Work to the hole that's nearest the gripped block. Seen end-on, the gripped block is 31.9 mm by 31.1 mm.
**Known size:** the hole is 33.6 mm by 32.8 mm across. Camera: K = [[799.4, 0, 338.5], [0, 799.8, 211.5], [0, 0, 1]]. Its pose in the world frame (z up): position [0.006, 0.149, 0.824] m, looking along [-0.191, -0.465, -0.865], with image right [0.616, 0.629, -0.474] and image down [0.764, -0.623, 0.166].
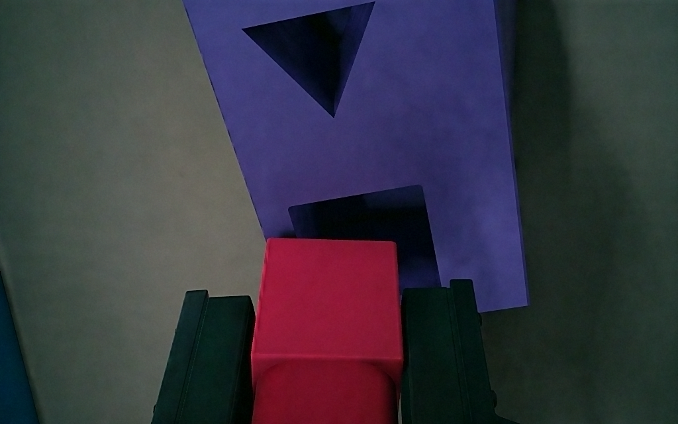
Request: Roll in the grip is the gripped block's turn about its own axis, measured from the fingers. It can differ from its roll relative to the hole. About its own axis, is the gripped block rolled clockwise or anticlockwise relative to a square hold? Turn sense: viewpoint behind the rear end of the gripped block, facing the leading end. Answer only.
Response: Clockwise

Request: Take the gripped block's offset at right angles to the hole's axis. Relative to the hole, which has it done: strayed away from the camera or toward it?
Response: away

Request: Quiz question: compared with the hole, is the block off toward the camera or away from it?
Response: Away from it

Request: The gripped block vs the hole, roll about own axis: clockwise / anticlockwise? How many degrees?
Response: Clockwise, 14.0 degrees

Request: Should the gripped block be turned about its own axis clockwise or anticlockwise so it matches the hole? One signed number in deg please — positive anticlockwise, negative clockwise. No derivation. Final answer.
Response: 14.0

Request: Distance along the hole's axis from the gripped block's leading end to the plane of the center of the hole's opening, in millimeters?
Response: 5.4 mm

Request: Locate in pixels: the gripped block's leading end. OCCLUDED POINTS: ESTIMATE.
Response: [330, 289]

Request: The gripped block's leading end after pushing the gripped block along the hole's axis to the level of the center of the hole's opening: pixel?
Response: [330, 275]

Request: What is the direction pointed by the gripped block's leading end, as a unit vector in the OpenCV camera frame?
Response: [0.02, -0.58, 0.81]

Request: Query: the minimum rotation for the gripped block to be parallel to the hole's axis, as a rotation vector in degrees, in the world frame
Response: [0, 0, 0]

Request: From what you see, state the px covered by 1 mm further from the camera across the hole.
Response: 3.1

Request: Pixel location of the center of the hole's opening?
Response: [367, 249]

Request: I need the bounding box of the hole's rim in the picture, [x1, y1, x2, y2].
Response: [287, 183, 442, 307]
